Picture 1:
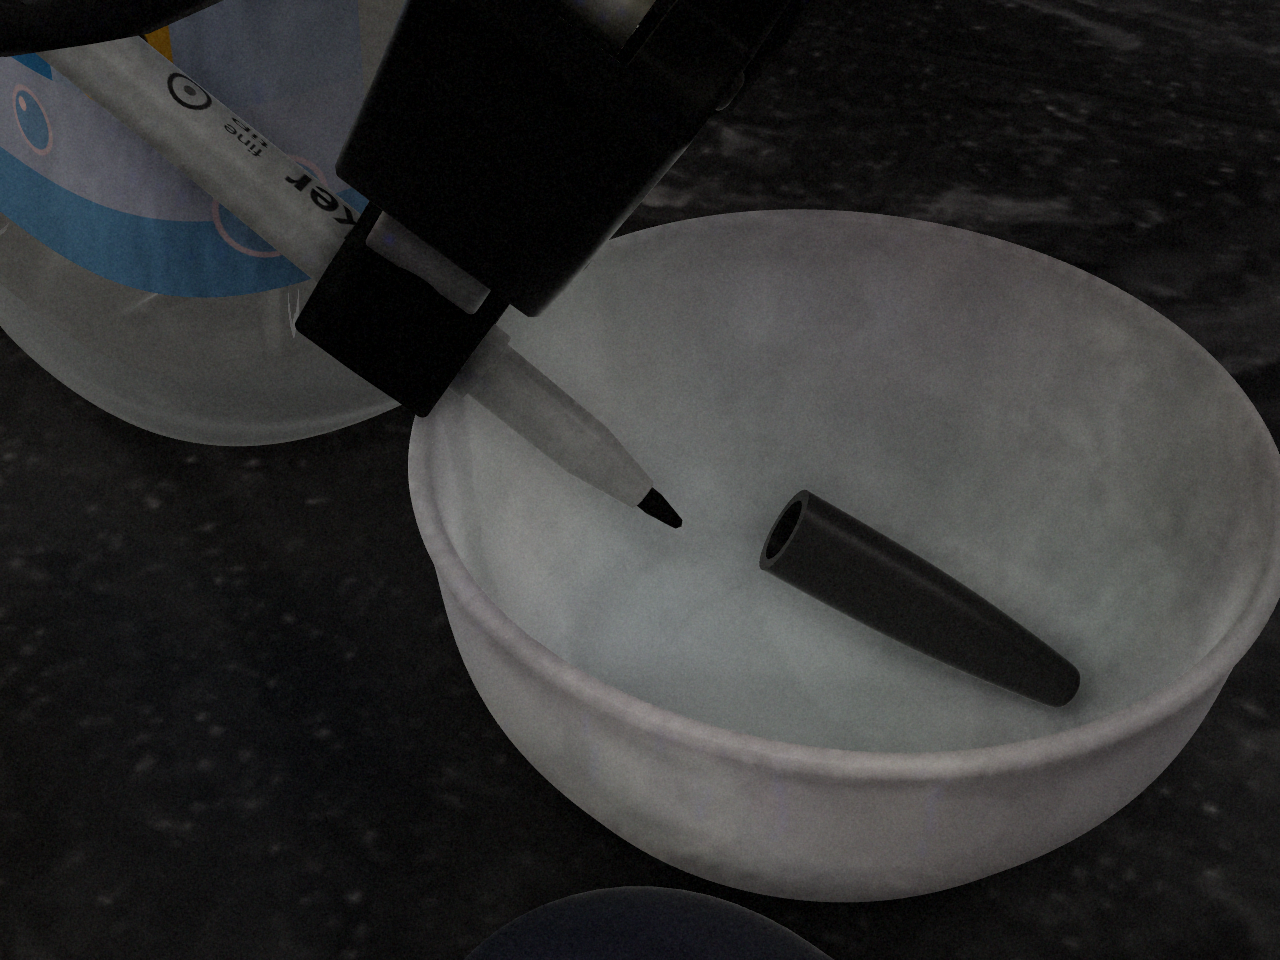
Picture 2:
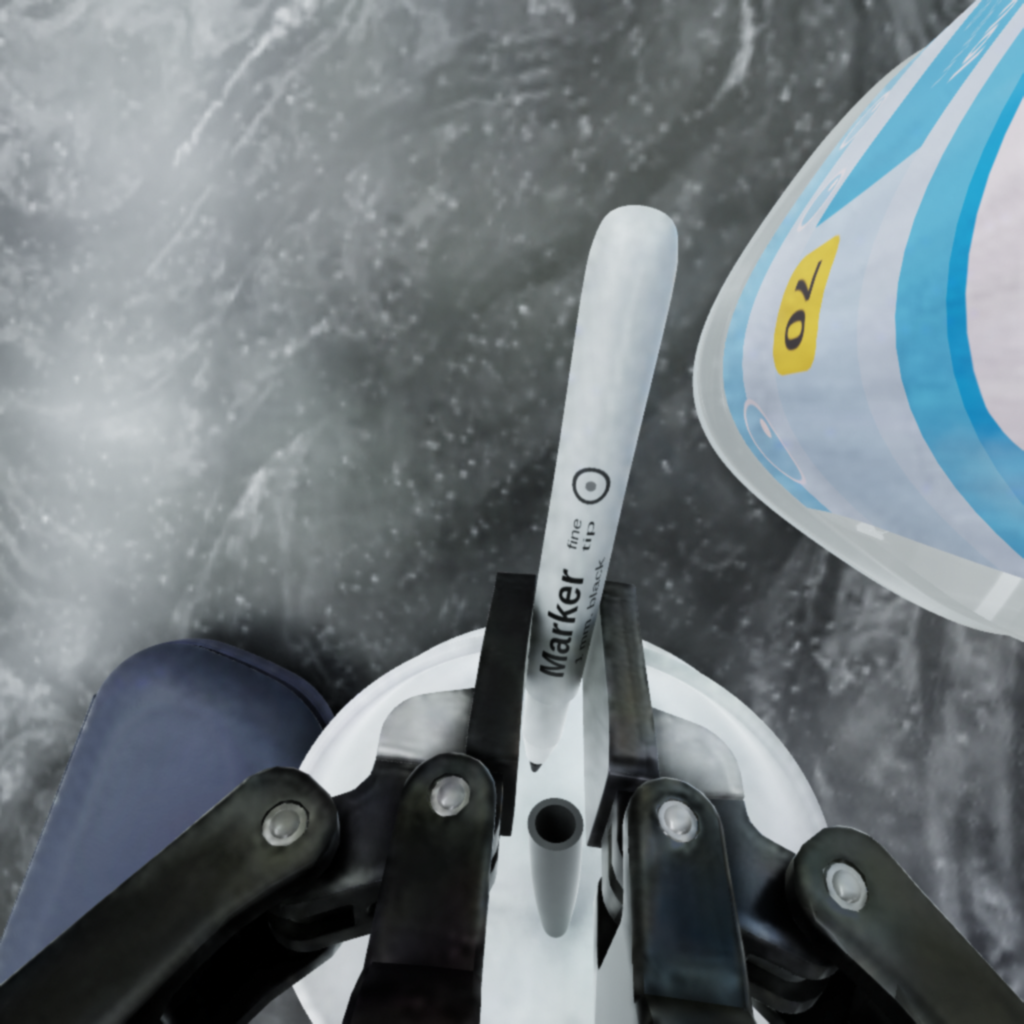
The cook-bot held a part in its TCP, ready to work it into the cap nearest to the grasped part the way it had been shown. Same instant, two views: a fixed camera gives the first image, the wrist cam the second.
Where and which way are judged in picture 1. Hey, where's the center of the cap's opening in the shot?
x=783, y=529
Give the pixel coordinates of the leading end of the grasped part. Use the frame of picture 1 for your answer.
x=681, y=526
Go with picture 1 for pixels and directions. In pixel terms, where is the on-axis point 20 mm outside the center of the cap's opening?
x=662, y=461
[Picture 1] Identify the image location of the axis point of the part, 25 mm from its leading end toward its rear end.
x=542, y=413
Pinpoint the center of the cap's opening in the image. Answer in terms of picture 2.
x=555, y=823
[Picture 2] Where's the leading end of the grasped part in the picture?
x=534, y=770
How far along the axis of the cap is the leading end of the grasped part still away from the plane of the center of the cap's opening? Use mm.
13.3 mm
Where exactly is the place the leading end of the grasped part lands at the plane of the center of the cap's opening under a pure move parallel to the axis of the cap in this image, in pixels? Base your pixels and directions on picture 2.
x=535, y=804
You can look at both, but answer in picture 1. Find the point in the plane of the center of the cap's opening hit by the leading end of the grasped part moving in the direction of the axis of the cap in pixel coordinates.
x=762, y=571
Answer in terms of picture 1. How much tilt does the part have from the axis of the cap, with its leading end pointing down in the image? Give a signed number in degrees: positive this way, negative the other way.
10
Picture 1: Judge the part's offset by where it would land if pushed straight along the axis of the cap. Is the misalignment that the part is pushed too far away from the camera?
No
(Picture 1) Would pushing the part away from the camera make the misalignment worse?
No
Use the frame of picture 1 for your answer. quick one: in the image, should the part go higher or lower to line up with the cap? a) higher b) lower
a
